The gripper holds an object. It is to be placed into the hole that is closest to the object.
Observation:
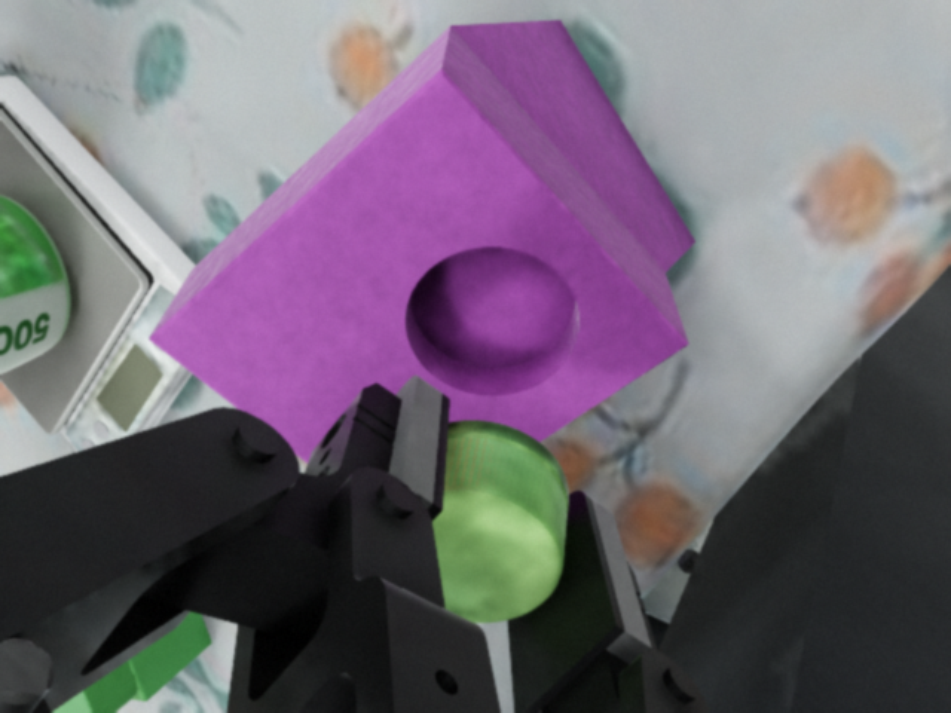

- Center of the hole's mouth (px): [492, 325]
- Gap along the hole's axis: 33.1 mm
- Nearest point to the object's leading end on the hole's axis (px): [490, 430]
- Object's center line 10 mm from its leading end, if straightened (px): [478, 532]
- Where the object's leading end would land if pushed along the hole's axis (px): [483, 379]
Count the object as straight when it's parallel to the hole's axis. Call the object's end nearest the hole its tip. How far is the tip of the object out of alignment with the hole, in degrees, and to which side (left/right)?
6 degrees, right
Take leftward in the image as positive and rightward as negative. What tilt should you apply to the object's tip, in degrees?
6°
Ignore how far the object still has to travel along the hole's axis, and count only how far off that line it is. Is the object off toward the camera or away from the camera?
away from the camera
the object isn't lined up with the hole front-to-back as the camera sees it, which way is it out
back, away from the camera
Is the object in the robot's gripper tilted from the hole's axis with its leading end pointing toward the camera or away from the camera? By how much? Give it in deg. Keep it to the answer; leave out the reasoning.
1 degree away
